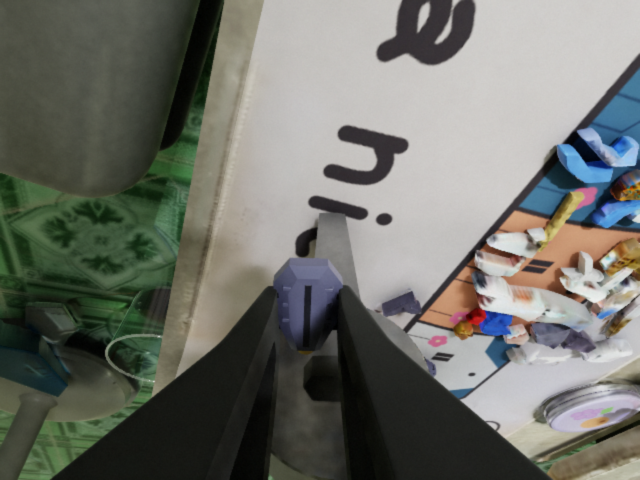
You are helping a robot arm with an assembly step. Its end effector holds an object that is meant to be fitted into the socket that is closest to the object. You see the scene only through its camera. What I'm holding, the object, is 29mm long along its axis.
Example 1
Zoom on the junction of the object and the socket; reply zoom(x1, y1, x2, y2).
zoom(180, 150, 460, 430)
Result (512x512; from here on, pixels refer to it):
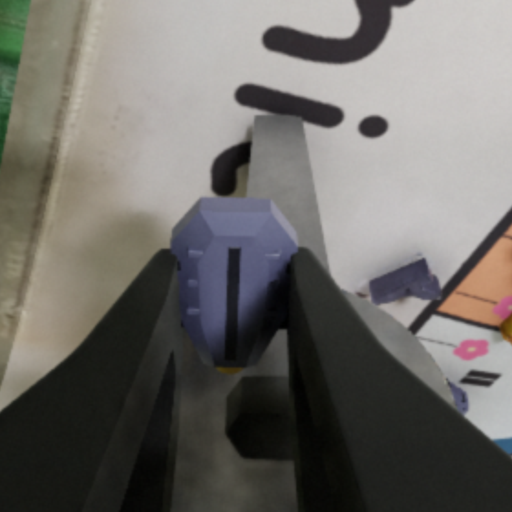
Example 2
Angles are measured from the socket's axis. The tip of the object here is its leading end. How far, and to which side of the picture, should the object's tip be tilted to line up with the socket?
2° to the left
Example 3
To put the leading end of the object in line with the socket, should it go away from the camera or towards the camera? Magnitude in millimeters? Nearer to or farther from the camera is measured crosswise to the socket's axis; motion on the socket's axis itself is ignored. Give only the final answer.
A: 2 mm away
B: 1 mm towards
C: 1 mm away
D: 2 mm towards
C
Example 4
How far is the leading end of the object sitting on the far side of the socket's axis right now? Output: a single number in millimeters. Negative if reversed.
-1
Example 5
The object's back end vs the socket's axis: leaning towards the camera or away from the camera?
Away
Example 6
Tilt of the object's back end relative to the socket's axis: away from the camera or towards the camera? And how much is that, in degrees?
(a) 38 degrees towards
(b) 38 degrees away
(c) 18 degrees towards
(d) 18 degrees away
d
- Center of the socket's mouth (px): [290, 416]
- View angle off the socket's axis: 28 degrees
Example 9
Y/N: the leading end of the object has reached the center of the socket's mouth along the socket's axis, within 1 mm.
No
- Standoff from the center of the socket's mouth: 17 mm
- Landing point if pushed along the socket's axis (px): [227, 415]
